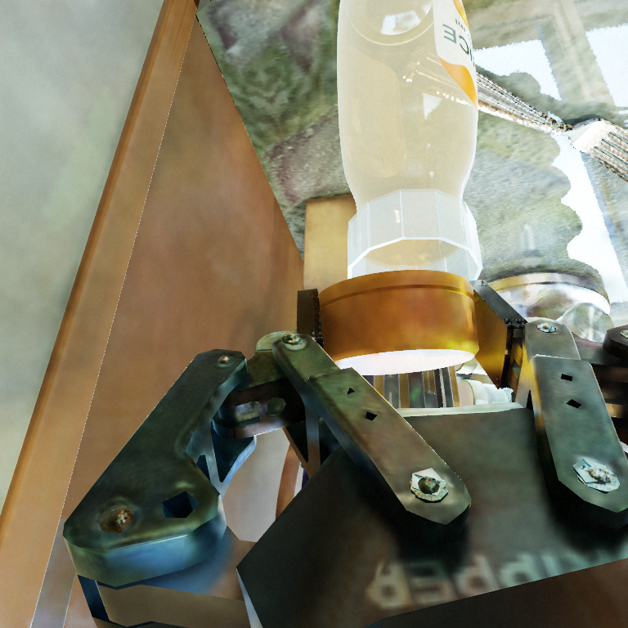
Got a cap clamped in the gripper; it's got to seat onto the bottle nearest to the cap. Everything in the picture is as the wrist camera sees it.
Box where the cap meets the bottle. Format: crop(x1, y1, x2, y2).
crop(200, 120, 550, 470)
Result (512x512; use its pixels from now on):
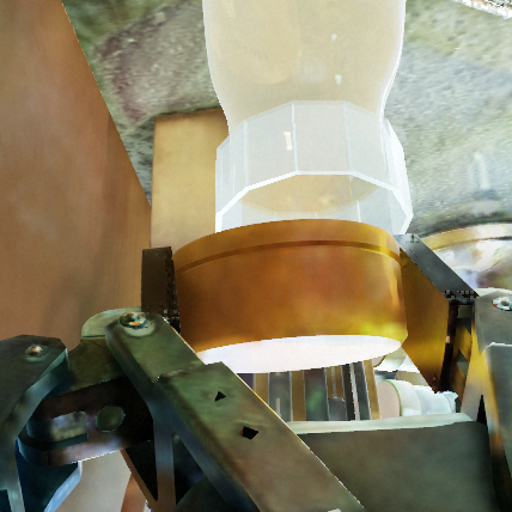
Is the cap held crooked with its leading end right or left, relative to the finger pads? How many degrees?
Right, 1°
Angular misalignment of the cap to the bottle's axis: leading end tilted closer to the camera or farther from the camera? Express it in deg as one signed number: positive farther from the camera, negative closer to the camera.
-13
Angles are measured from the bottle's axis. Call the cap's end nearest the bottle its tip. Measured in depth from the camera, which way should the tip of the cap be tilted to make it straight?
Away from the camera
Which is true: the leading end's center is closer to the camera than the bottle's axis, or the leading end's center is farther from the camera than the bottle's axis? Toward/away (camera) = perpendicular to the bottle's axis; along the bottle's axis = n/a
Closer
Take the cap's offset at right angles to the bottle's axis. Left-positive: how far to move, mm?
-7.8 mm
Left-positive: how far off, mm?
7.8 mm
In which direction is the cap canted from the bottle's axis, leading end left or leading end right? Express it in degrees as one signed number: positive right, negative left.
-2
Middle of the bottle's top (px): (310, 229)
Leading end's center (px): (279, 258)
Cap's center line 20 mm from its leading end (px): (287, 340)
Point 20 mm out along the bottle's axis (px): (316, 302)
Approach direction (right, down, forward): [0.03, -0.88, 0.47]
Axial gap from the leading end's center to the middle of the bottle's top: 9.7 mm
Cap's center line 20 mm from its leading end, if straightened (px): (283, 335)
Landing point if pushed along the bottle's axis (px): (277, 224)
